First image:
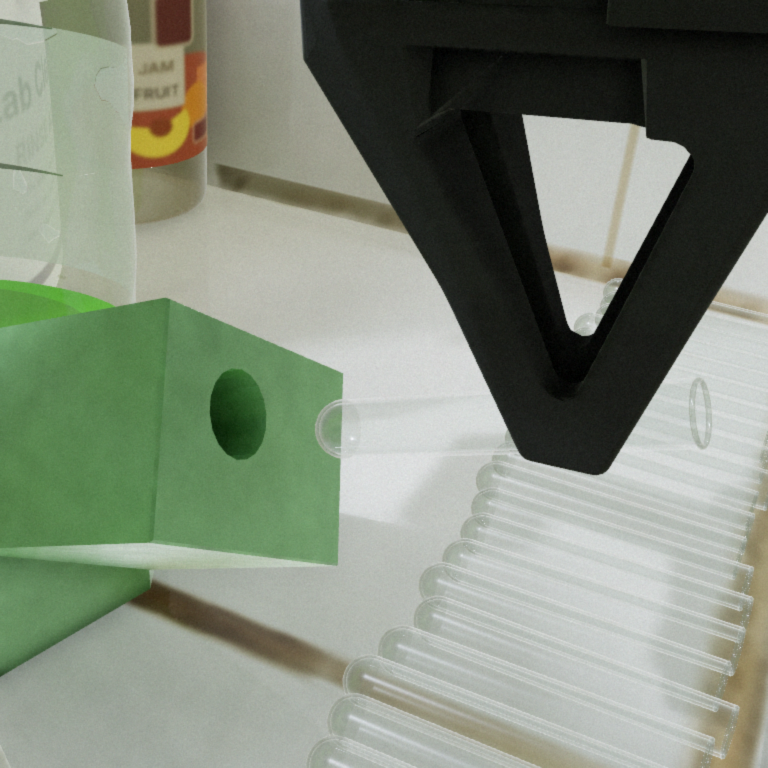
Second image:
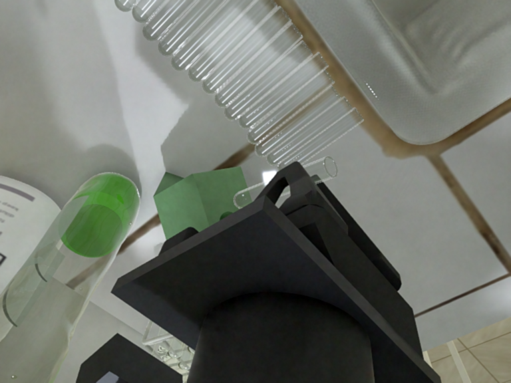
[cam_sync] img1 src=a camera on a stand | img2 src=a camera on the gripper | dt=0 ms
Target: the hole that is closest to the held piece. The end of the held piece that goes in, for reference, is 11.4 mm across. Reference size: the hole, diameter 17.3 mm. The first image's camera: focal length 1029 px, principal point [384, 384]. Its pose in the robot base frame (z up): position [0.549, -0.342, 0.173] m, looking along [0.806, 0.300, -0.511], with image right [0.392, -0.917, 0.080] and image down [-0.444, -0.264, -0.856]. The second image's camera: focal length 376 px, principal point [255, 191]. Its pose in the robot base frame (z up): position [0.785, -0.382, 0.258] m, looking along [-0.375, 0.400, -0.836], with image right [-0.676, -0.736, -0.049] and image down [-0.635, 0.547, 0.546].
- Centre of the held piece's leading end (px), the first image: [320, 430]
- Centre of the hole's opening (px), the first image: [239, 414]
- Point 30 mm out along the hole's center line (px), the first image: [378, 399]
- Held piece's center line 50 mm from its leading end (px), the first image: [567, 419]
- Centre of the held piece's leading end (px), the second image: [236, 202]
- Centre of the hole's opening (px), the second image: [230, 224]
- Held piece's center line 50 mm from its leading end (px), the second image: [297, 179]
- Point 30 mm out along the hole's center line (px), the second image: [261, 213]
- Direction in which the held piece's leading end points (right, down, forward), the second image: [-0.69, 0.27, 0.67]
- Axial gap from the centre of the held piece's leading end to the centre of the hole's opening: 10.5 mm
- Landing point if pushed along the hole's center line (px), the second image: [226, 206]
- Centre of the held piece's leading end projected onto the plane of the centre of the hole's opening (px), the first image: [275, 434]
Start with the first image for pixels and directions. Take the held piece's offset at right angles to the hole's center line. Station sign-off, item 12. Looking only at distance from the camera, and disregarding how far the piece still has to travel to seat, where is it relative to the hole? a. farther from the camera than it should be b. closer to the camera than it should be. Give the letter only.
a
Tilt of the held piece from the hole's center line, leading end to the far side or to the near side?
Far side
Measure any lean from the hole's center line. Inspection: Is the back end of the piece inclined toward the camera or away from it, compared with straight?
The back end is inclined 2° toward the camera.
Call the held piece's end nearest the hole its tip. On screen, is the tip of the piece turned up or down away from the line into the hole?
up
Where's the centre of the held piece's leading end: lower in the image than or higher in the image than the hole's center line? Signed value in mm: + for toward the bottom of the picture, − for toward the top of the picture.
+4.6
